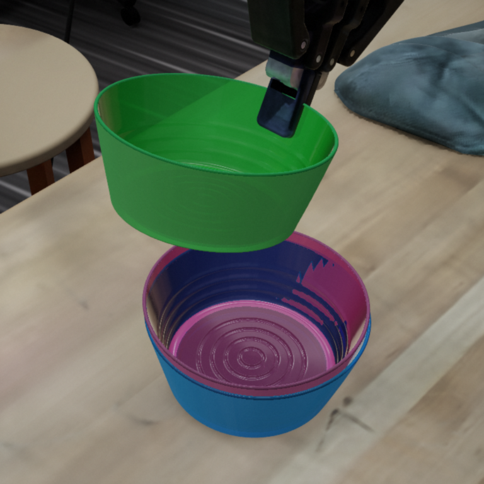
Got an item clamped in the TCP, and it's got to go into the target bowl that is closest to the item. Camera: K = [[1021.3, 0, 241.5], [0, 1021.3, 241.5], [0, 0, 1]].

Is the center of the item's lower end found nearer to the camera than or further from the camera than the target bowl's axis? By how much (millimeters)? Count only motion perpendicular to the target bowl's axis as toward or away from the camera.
17.5 mm further
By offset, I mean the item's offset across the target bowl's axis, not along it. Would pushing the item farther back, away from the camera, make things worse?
Yes
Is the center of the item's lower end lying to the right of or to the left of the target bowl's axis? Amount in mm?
29.6 mm left
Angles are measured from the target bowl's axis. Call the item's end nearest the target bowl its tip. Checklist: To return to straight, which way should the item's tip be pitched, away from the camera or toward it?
The tip should be pitched 13° away from the camera.
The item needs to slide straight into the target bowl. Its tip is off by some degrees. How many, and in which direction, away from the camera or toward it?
13 degrees, toward the camera.
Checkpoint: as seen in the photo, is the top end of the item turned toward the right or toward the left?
right
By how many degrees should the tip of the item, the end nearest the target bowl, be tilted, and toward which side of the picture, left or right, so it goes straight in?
6° to the right
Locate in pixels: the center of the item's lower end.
[203, 209]
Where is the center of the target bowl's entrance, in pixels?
[255, 299]
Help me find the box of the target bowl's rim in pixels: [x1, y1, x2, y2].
[146, 226, 365, 385]
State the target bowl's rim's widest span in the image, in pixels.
220
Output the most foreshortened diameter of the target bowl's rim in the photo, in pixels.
158
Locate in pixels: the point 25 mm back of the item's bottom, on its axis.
[211, 164]
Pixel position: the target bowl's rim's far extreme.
[258, 226]
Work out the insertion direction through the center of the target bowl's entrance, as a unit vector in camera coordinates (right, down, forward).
[-0.05, 0.74, 0.67]
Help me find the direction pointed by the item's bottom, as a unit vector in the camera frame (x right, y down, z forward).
[-0.17, 0.86, 0.48]
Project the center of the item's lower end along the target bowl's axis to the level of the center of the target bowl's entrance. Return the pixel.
[201, 272]
